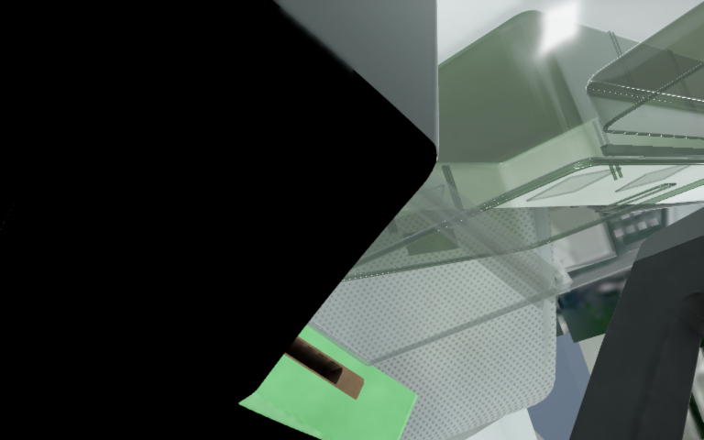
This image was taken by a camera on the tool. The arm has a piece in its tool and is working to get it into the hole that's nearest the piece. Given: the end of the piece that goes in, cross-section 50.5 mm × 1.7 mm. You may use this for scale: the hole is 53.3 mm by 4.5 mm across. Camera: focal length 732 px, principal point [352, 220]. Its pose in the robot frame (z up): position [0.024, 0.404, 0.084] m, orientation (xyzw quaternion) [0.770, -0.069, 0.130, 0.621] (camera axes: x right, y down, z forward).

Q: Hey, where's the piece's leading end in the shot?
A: [274, 299]

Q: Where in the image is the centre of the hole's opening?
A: [245, 316]

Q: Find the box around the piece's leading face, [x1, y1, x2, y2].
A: [170, 225, 370, 368]

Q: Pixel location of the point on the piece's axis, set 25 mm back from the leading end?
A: [335, 261]

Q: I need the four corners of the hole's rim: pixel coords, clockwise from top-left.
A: [151, 244], [343, 367], [335, 384], [139, 260]

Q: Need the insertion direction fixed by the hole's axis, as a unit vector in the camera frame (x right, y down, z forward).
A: [-0.43, 0.31, 0.85]

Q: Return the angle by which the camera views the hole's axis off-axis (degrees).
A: 21.1

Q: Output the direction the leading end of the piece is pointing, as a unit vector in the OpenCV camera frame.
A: [-0.52, 0.36, 0.78]

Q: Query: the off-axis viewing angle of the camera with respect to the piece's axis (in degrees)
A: 30.7

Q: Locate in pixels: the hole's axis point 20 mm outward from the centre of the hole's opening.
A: [276, 297]

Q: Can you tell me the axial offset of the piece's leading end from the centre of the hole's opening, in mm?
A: 19.3

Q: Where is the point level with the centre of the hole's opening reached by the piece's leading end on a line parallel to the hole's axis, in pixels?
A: [245, 317]

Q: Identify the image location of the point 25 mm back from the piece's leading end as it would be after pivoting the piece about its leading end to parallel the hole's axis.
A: [323, 269]

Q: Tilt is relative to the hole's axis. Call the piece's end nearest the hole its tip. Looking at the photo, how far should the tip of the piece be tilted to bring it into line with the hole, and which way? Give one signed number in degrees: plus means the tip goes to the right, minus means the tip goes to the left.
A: 5.6°

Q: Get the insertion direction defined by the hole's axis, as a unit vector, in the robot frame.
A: [-0.40, -0.92, 0.00]

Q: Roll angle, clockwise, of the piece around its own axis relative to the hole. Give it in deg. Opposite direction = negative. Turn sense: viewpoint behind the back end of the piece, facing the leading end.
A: 0.5

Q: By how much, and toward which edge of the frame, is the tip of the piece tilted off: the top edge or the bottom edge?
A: 4.3° toward the bottom edge

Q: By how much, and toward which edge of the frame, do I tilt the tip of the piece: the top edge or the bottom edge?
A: 4.3° toward the top edge

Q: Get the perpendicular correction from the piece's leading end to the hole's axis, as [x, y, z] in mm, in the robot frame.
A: [0.1, 0.0, -0.3]
